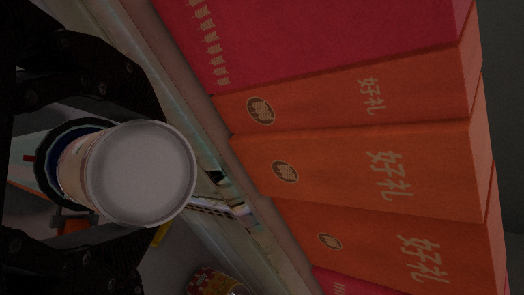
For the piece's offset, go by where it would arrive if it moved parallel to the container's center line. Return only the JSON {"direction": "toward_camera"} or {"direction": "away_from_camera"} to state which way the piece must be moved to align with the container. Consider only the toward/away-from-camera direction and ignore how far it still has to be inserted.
{"direction": "toward_camera"}
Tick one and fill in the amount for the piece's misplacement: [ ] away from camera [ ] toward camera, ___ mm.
Away from camera, 4.4 mm
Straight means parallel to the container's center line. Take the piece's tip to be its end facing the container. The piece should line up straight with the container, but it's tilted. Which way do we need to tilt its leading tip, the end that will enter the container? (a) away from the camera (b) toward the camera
b
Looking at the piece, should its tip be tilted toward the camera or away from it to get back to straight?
toward
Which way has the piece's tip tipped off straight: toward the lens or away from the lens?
Away from the lens, by 5.8°.
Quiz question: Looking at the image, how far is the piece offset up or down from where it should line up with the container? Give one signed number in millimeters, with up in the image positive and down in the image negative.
-4.0 mm
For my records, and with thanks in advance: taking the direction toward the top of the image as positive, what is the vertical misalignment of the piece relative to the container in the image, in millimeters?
-4.0 mm
